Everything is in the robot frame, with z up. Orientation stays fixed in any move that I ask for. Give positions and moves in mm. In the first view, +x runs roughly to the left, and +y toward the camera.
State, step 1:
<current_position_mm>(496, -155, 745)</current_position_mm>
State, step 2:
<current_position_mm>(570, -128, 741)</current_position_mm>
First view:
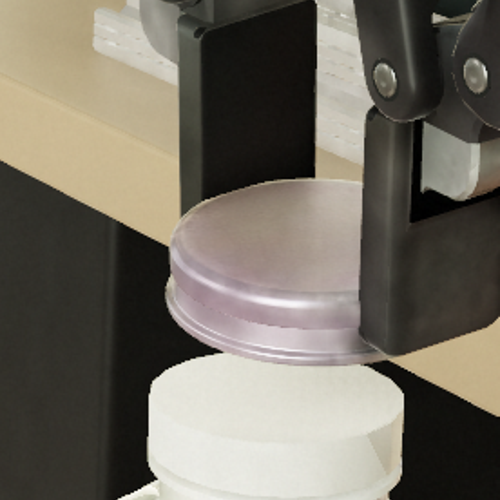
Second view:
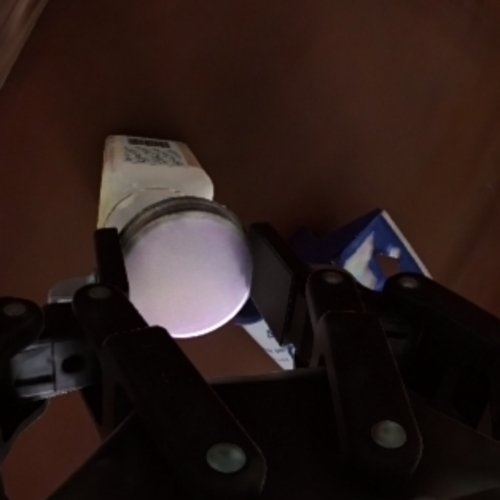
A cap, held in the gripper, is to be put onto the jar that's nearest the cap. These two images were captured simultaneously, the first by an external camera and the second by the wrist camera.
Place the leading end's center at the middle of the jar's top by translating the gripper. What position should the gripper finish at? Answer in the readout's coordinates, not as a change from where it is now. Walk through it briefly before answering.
Now at (570, -128, 741)
Move by (5, -4, -17)
x: 570 + 5 = 575
y: -128 - 4 = -132
z: 741 - 17 = 724
=> (575, -132, 724)
